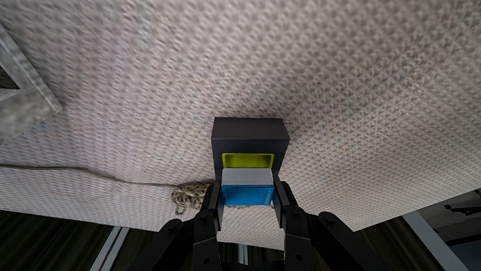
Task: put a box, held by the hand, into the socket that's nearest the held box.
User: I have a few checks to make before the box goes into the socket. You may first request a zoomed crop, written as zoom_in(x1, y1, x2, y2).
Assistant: zoom_in(180, 120, 290, 230)
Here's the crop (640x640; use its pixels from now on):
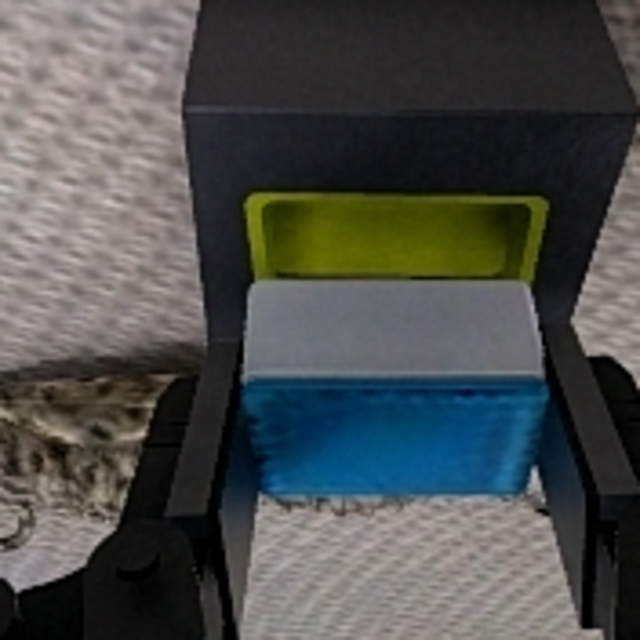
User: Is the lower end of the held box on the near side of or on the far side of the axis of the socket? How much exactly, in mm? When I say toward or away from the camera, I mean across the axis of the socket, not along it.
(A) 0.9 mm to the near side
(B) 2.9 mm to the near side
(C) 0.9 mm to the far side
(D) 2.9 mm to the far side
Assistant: B
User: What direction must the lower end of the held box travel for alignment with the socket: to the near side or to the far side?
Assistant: far side
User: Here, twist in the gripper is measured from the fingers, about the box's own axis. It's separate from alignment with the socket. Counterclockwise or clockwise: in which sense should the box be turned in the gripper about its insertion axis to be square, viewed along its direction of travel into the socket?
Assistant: Counterclockwise
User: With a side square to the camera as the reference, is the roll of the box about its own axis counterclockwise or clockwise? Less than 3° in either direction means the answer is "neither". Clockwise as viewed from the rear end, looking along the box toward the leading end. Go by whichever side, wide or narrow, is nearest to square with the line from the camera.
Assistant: clockwise
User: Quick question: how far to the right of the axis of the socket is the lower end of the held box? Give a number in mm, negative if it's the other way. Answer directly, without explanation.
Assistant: -1.9
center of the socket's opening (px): [394, 267]
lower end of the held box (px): [388, 335]
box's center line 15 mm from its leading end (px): [393, 418]
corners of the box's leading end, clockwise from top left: [250, 274], [537, 275], [507, 387], [258, 388]
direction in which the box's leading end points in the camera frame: [-0.02, -0.65, 0.76]
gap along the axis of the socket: 16.4 mm
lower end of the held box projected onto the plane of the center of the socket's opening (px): [383, 257]
